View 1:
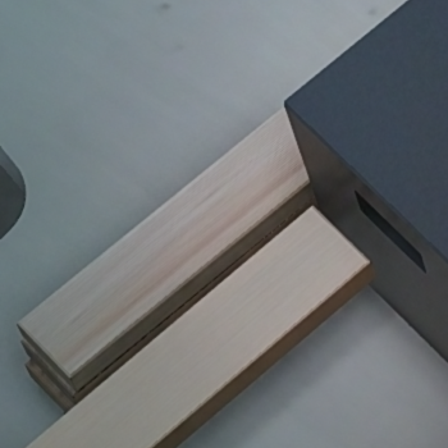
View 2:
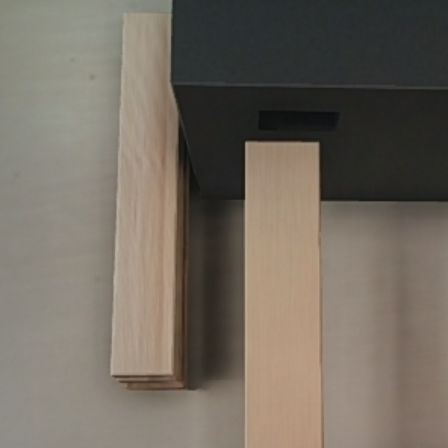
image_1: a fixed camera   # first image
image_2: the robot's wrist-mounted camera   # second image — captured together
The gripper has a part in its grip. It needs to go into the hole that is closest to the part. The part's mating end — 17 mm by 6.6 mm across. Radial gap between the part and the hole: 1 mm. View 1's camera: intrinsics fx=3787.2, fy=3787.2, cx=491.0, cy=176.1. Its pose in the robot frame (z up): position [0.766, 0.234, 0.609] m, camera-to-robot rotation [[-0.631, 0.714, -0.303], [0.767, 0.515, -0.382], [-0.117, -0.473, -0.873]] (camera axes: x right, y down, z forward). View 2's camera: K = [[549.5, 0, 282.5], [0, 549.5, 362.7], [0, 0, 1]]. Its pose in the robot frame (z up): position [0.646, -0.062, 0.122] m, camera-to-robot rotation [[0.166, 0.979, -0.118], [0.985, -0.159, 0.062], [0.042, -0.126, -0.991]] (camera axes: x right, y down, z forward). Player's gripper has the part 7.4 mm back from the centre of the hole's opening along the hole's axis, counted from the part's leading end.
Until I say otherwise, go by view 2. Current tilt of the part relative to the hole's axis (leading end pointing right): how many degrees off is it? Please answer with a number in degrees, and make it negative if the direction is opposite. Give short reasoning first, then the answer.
Leading end at [282, 147]
50 mm back along its center line: [283, 360]
If it were straight, that would be at [283, 359]
The difference has a component of 0.4 px left
At about 4.49 px/mm, that's 0.4 / 4.49 = 0.1 mm
Its rear end leans asin(0.1 / 50) = 0° that way
Answer: 0

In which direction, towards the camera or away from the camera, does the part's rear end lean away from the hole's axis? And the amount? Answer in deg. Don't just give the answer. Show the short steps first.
If it were straight, the part would be seen about 61° from end-on
It's seen about 62° from end-on
Its rear end leans 62 - 61 = 1° away from the camera, so its leading end points towards the camera
Answer: 1 deg away

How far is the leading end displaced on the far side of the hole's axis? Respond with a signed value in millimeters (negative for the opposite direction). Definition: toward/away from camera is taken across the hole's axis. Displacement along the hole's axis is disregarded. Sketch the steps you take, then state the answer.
View 2: leading end at [282, 147], hole at [298, 121]
View 1: leading end at [345, 240], hole at [390, 232]
Let g be the gap along the axis, d the offset away from view 2's camera, and s the offset to the right in view 2
s ≈ -3.8 mm
In view 2 it looks 5.4 mm out along the axis: 0.86 g + 0.51 d + 0.01 s = 5.4
In view 1 it looks -4.2 mm across the axis (down is positive): 0.5 d + 0.87 s = -4.2
Solving: g = 7.4 mm, d = -1.8 mm
Answer: -1.8

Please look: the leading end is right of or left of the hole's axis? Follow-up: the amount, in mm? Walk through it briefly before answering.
Leading end at [282, 147], hole at [298, 121]
Gap along the axis ≈ 7.4 mm
Pushed straight in, it lands at [282, 117]
Its miss has a component of 16.1 px left
Scale that way ≈ 4.23 px/mm
Offset = 16.1 / 4.23 = 3.8 mm
Answer: 3.8 mm left
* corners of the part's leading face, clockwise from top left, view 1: [312, 203], [371, 261], [378, 277], [319, 219]
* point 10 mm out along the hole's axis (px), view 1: [349, 266]
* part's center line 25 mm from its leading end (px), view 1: [241, 328]
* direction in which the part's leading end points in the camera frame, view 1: [0.74, -0.63, 0.22]
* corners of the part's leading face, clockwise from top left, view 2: [244, 140], [319, 140], [317, 153], [246, 153]
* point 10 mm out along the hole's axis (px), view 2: [298, 161]
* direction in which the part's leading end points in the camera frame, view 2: [0.00, -0.99, 0.11]
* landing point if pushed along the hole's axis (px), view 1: [375, 215]

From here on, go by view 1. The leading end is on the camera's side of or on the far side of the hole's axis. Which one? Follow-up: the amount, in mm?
0.4 mm to the far side

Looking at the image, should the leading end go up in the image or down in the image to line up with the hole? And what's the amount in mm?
4.2 mm down

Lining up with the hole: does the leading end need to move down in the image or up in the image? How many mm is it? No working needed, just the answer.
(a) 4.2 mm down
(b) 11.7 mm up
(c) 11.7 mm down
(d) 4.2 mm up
a
